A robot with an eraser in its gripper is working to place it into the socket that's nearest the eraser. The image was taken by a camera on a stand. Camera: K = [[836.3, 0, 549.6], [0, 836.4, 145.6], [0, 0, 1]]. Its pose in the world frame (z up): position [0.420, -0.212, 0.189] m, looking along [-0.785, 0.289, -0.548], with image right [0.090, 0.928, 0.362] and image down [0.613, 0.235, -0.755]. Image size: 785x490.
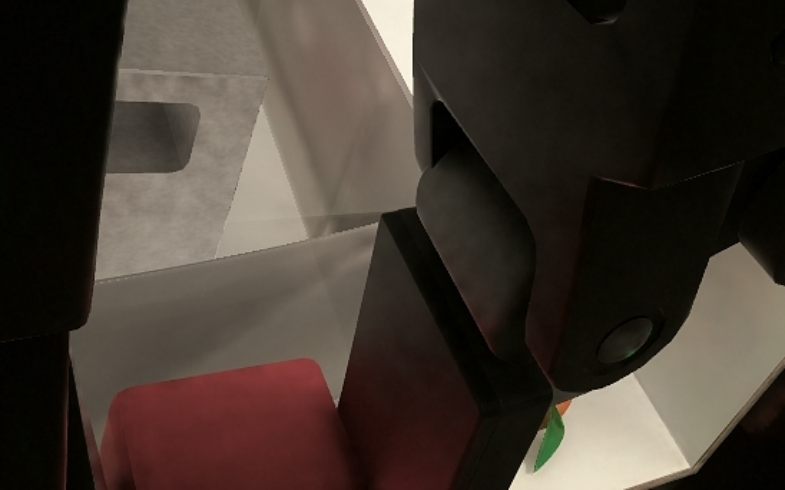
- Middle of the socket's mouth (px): (109, 138)
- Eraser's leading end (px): (211, 397)
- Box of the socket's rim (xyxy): [8, 97, 203, 174]
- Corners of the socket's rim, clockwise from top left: (16, 97), (203, 103), (186, 172), (8, 174)
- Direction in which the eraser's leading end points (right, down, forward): [-0.48, -0.64, 0.59]
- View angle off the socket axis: 41 deg
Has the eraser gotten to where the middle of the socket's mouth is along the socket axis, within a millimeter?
No
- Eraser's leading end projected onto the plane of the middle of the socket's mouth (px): (132, 107)
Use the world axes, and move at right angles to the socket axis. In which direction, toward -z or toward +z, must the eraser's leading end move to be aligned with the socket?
-z
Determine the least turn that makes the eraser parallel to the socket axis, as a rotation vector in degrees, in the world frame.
[0, 1, -1]
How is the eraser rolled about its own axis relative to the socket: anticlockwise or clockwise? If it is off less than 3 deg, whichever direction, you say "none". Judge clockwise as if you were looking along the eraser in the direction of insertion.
none
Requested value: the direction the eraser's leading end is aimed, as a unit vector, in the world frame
[-0.90, -0.43, -0.02]
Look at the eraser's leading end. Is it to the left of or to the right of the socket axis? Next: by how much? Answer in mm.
Right, 4.1 mm
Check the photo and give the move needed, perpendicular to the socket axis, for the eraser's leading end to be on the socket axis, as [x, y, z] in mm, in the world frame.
[1.1, -2.5, -5.9]
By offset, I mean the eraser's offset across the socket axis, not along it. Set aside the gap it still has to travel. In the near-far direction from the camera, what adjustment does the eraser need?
Move it farther from the camera.
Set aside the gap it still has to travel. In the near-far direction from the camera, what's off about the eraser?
It's too near the camera.
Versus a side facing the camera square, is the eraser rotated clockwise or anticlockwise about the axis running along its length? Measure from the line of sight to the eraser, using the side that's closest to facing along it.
Clockwise
